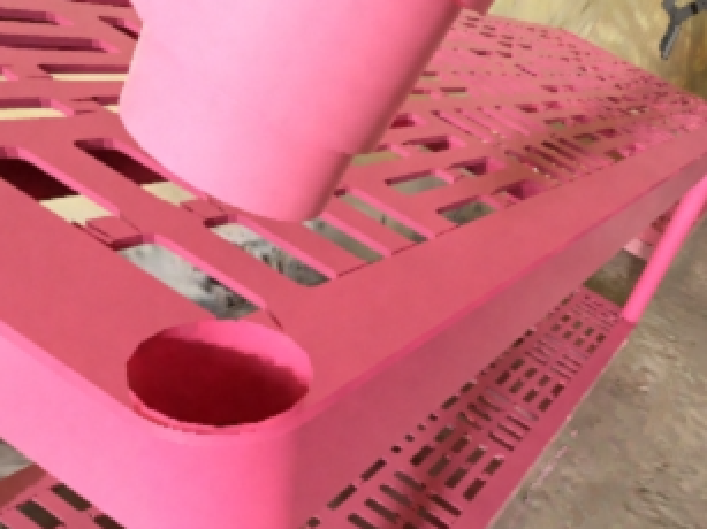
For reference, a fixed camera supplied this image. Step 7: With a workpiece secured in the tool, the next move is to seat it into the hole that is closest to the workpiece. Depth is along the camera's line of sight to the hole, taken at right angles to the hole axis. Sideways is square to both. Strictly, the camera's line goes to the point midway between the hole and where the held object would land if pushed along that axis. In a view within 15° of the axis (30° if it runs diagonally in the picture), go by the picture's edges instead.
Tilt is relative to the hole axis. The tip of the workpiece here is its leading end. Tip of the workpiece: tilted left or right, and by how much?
Left by 19°

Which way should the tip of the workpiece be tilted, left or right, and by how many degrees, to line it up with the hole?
Right, 19 degrees

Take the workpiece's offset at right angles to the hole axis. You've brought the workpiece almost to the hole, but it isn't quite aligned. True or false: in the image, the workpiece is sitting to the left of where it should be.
False

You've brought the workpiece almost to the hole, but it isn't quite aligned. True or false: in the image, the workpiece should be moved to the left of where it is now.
True

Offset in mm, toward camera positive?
3.4 mm
